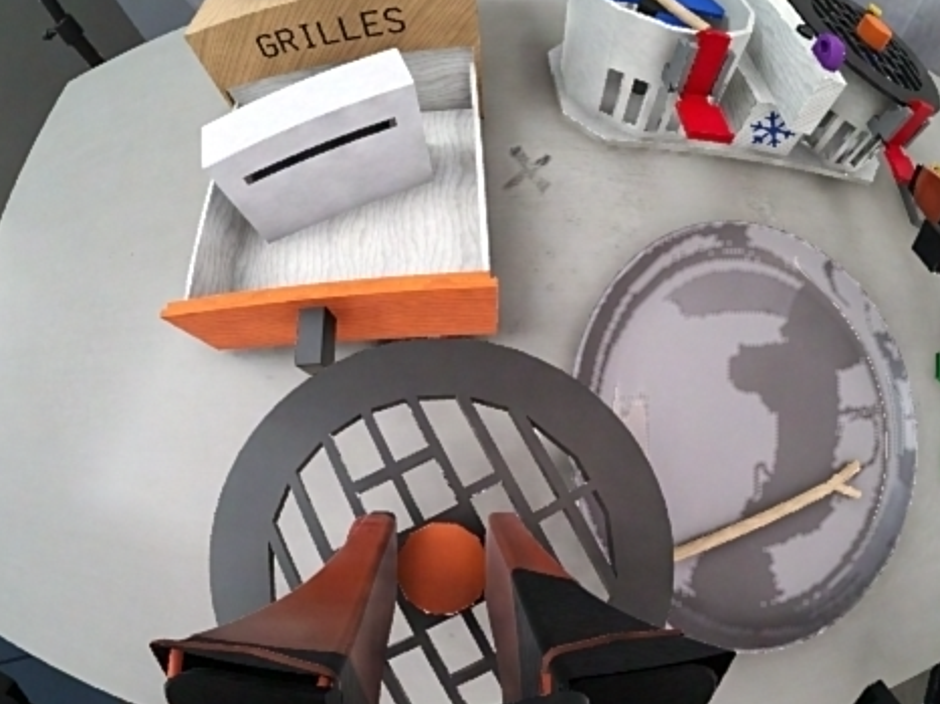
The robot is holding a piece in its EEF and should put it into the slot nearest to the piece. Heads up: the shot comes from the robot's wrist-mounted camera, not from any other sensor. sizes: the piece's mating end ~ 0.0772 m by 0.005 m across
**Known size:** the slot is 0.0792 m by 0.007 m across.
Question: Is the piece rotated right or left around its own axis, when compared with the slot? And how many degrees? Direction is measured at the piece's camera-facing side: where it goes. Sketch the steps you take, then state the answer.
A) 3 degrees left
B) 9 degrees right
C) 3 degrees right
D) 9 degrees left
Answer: Across its leading end, its midline runs from (303, 380) to (382, 343)
Matched to the slot, that would run from (305, 382) to (381, 341)
So it's rolled about 9° right
=> B
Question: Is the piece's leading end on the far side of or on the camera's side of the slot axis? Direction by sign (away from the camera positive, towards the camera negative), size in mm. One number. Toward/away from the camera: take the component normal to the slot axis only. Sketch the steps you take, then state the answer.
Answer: Leading end at (342, 362), slot at (318, 149)
Gap along the axis ≈ 131.6 mm
Pushed straight in, it lands at (284, 114)
Its miss has a component of 42.4 px towards the camera
Scale that way ≈ 1.42 px/mm
Offset = 42.4 / 1.42 = 29.9 mm
=> -29.9
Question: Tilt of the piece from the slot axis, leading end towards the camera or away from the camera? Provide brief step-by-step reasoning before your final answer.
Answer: If it were straight, the piece would be seen about 70° from end-on
It's seen about 63° from end-on
Its back end leans 70 - 63 = 7° towards the camera, so its leading end points away from the camera
=> Away
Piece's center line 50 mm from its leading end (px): (406, 495)
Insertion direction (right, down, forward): [-0.32, -0.92, 0.23]
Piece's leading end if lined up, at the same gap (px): (382, 377)
